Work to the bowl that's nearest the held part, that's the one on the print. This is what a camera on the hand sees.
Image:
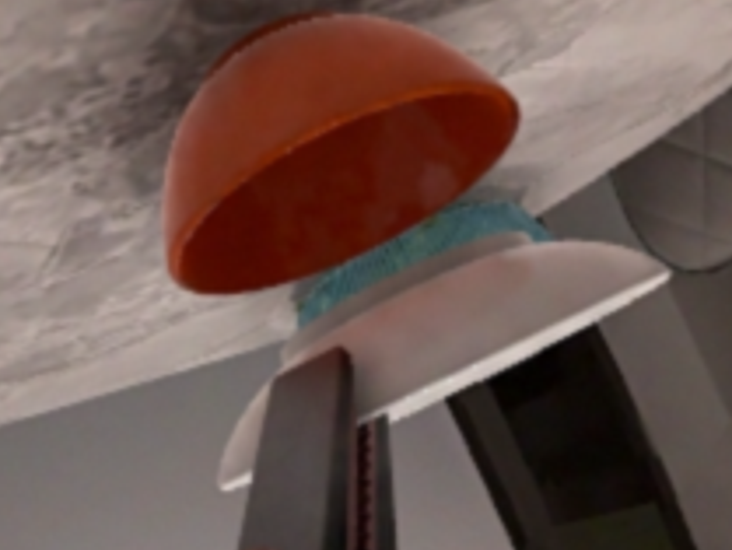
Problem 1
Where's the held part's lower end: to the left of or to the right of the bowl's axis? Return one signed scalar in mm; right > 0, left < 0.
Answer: 1.9
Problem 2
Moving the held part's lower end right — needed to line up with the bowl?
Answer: No
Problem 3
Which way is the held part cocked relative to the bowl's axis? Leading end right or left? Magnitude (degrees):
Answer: 0 degrees
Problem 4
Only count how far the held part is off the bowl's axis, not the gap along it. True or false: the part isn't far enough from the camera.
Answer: False
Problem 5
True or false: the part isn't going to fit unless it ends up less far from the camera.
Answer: True
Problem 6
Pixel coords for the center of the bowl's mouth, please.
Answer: (352, 205)
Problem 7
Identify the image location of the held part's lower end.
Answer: (406, 299)
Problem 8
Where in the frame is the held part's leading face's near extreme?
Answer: (394, 272)
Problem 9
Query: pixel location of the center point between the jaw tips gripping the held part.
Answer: (328, 394)
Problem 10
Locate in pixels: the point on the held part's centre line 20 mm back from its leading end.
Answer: (433, 355)
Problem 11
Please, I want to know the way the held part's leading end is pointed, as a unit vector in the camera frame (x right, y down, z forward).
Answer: [-0.41, -0.89, 0.19]
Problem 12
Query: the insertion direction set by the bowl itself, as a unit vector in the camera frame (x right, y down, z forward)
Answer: [-0.41, -0.89, 0.19]
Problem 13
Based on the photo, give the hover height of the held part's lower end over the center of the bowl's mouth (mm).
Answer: 28.7
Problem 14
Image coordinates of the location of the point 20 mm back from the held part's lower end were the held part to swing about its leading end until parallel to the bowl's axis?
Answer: (434, 355)
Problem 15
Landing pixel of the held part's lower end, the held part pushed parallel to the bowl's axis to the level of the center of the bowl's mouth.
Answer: (367, 221)
